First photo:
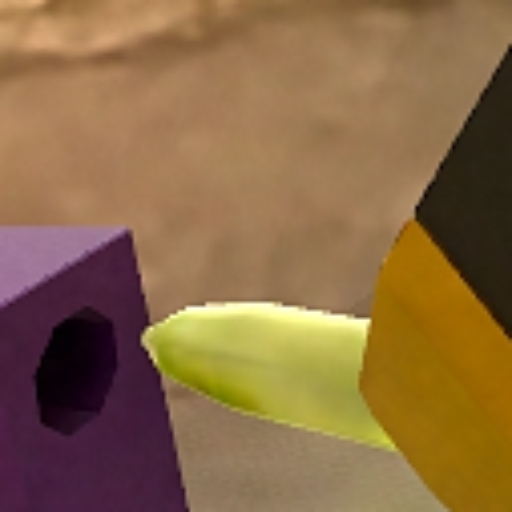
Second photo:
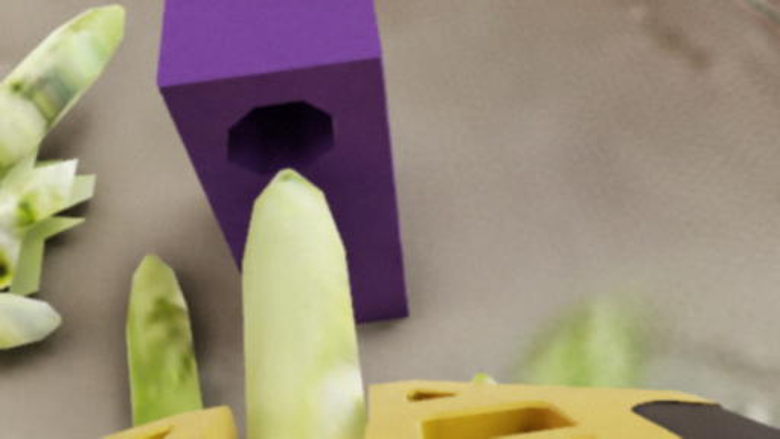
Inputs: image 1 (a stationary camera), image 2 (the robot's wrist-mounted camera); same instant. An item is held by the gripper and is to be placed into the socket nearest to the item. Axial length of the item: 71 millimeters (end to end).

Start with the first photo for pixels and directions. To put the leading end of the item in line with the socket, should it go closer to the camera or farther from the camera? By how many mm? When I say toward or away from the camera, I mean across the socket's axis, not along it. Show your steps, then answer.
The first photo: leading end at (146, 335), socket at (78, 371)
The second photo: leading end at (286, 172), socket at (280, 139)
Let g be the gap along the axis, d the offset away from the first photo's camera, and s the offset downward in the first photo
s ≈ -5.2 mm
In the first photo it looks 7.7 mm out along the axis: 0.77 g + 0.64 d + 0.01 s = 7.7
In the second photo it looks 0.6 mm across the axis (right is positive): 0.95 d - 0.32 s = 0.6
Solving: g = 11.0 mm, d = -1.1 mm
So: 1.1 mm farther

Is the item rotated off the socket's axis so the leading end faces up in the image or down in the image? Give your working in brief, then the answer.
Leading end at (146, 335)
20 mm back along its center line: (296, 366)
If it were straight, that would be at (293, 348)
The difference has a component of 17.9 px down in the image
At about 9.11 px/mm, that's 17.9 / 9.11 = 2.0 mm
Its rear end leans asin(2.0 / 20) = 6° that way, so its leading end points up in the image
So: Up

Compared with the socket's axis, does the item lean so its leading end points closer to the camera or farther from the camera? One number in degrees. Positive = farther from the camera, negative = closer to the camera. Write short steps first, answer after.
Leading end at (146, 335)
20 mm back along its center line: (296, 366)
If it were straight, that would be at (293, 348)
The difference has a component of 5.8 px farther from the camera
At about 4.58 px/mm, that's 5.8 / 4.58 = 1.3 mm
Its rear end leans asin(1.3 / 20) = 4° that way, so its leading end points closer to the camera
So: -4

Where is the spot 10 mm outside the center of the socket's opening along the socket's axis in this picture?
(140, 378)

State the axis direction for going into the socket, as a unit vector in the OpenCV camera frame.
[-0.73, -0.08, 0.68]

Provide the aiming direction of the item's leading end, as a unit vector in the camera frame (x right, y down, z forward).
[-0.76, -0.19, 0.62]

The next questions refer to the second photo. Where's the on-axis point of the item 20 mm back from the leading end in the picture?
(296, 307)

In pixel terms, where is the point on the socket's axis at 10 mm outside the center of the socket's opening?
(282, 191)

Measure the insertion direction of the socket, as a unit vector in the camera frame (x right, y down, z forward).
[-0.12, -0.79, 0.60]

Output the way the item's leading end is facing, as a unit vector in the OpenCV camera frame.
[-0.13, -0.86, 0.50]

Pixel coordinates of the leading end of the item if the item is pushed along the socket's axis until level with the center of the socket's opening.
(283, 114)

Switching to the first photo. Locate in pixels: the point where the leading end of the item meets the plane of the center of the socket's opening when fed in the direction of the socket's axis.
(76, 329)
